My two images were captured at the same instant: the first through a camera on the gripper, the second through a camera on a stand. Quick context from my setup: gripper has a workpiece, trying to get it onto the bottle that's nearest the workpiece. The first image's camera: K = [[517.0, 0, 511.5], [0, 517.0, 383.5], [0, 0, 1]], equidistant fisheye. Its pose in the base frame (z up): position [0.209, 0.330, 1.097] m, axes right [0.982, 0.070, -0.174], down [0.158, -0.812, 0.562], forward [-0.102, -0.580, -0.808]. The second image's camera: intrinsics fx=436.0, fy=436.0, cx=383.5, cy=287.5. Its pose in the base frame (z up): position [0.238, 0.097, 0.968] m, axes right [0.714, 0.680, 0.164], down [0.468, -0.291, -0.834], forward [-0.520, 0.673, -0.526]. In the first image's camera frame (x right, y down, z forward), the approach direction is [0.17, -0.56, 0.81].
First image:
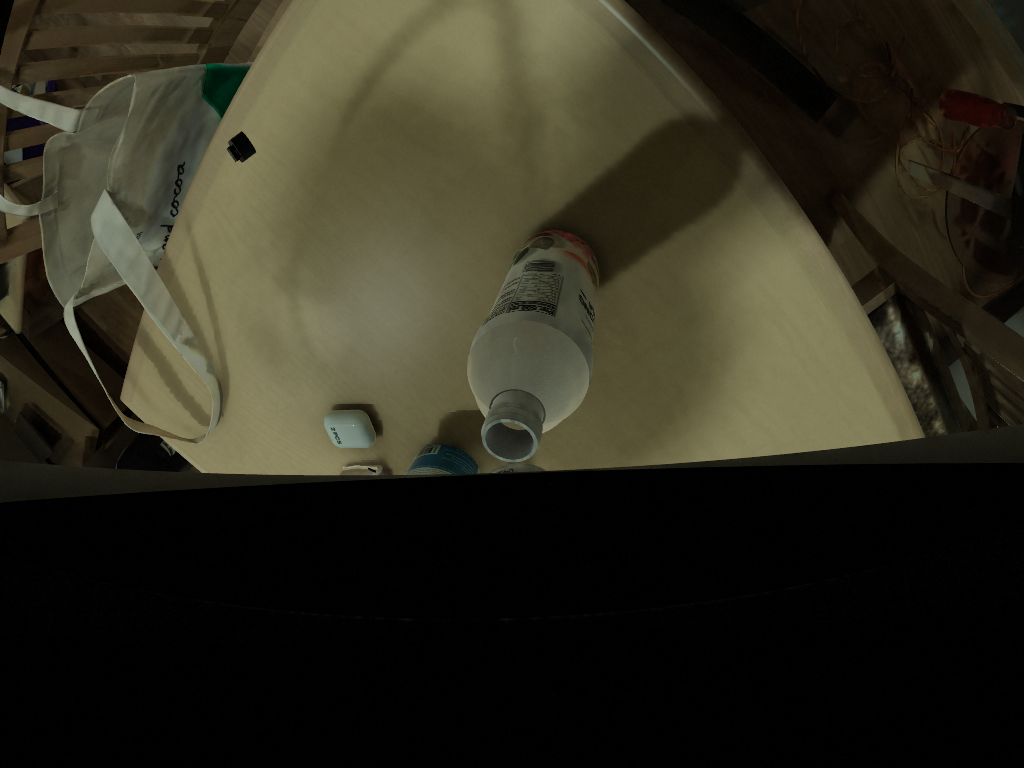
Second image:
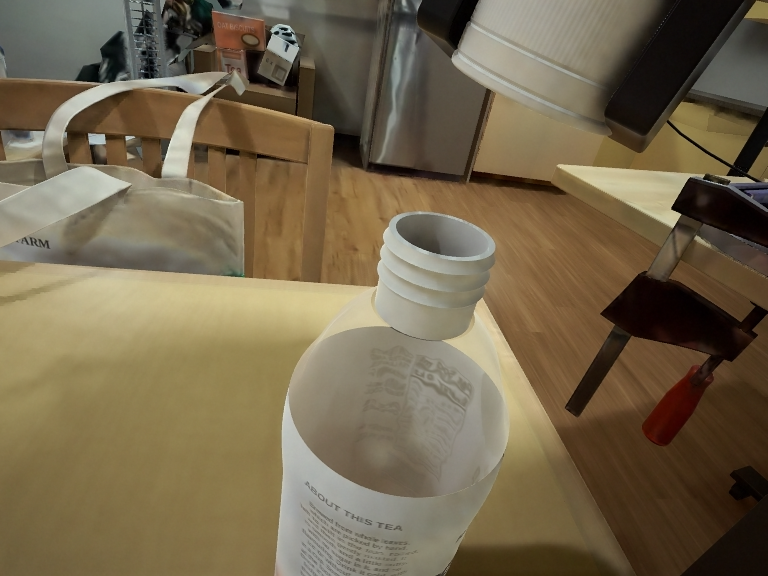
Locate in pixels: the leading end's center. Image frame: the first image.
(518, 493)
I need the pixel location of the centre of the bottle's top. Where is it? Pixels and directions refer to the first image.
(509, 441)
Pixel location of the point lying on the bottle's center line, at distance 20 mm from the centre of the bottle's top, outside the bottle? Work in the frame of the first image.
(500, 472)
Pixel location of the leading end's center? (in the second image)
(530, 95)
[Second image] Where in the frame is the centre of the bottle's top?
(442, 233)
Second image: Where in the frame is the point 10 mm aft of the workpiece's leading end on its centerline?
(561, 37)
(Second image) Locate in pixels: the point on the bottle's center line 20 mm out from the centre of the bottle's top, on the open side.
(464, 147)
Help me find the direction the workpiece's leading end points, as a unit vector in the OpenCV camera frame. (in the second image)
[-0.33, 0.74, 0.58]
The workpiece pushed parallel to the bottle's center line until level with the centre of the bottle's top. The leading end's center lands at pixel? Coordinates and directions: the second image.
(481, 248)
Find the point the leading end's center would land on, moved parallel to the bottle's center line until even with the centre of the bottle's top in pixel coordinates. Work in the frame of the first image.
(530, 440)
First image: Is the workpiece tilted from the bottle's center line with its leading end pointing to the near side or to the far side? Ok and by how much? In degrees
4 degrees to the far side
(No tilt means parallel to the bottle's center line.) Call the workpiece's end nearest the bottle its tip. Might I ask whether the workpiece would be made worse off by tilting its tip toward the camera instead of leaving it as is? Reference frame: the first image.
No
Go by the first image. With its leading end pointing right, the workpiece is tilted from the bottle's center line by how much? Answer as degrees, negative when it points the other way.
-11
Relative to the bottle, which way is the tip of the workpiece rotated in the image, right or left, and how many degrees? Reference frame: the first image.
Left, 11 degrees
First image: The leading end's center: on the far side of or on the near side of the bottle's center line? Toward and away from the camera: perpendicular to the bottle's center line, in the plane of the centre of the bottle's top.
Near side
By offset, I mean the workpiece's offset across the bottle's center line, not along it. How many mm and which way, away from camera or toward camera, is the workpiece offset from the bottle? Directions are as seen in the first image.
3.5 mm toward the camera.
